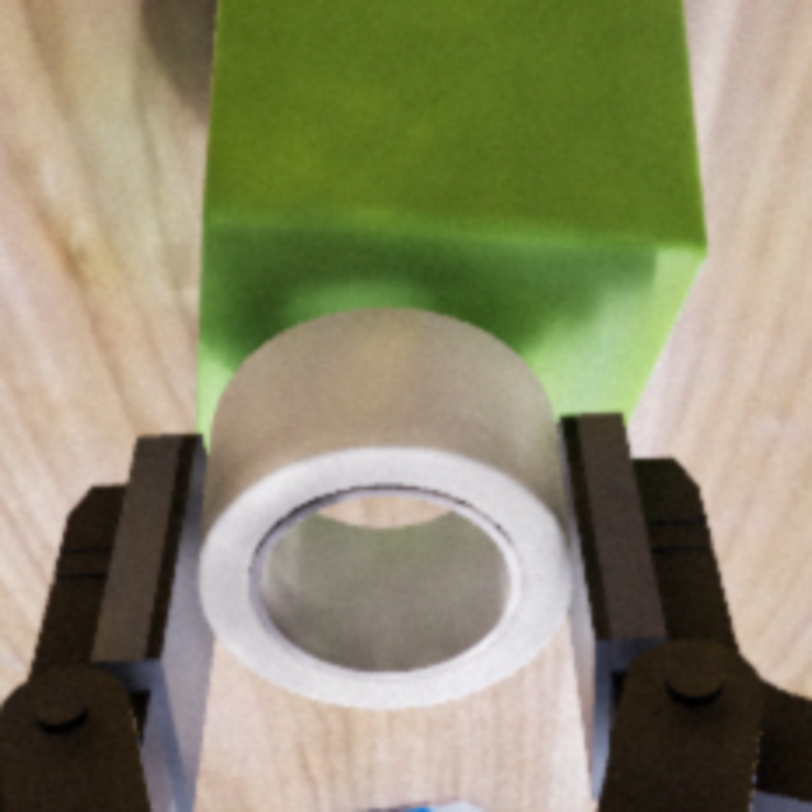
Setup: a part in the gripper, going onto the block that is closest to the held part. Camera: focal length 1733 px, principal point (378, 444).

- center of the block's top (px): (427, 369)
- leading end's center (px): (383, 443)
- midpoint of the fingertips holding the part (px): (384, 518)
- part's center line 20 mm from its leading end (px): (385, 567)
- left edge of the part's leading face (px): (210, 445)
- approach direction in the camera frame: [0.01, -0.87, 0.49]
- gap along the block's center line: 11.7 mm
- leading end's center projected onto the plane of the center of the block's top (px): (384, 357)
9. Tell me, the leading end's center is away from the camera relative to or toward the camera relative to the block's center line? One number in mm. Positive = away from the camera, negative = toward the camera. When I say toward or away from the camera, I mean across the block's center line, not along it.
-2.6
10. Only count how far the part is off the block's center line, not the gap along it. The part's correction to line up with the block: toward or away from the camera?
Away
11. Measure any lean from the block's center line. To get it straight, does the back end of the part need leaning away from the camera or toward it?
Away from the camera
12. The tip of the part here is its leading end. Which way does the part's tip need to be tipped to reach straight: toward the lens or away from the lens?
Toward the lens, by 20°.
